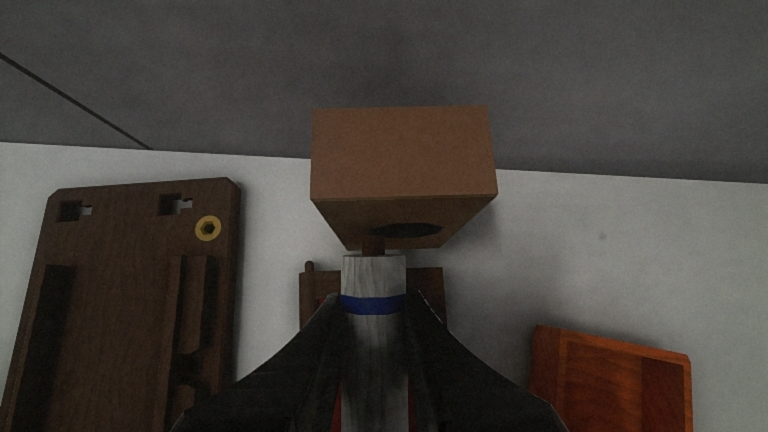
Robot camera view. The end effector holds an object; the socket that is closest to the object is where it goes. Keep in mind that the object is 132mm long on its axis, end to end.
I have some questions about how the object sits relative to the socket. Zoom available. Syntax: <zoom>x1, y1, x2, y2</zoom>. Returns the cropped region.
<zoom>250, 112, 570, 432</zoom>
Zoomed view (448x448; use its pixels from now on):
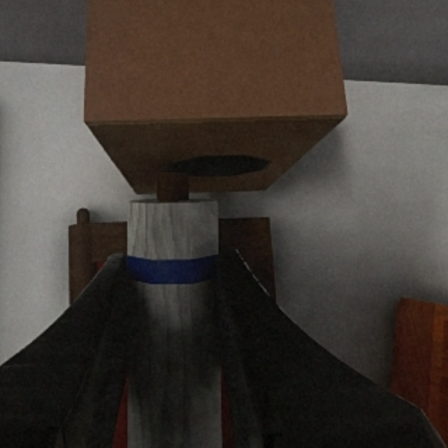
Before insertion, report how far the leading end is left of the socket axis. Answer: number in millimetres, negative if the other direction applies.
13
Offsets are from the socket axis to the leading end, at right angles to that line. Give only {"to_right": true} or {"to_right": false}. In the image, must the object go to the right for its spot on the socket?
{"to_right": true}
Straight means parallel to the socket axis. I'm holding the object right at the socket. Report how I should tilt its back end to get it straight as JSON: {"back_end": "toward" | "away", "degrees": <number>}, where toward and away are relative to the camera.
{"back_end": "toward", "degrees": 10}
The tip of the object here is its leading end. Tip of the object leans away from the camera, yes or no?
No
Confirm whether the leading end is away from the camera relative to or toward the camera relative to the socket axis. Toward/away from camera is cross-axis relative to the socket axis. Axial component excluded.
toward
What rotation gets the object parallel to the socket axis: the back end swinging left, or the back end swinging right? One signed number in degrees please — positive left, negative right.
-1
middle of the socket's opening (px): (219, 167)
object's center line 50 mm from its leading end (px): (174, 357)
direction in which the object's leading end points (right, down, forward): [-0.01, -1.00, 0.08]
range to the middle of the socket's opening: 12.6 cm
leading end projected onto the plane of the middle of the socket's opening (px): (172, 166)
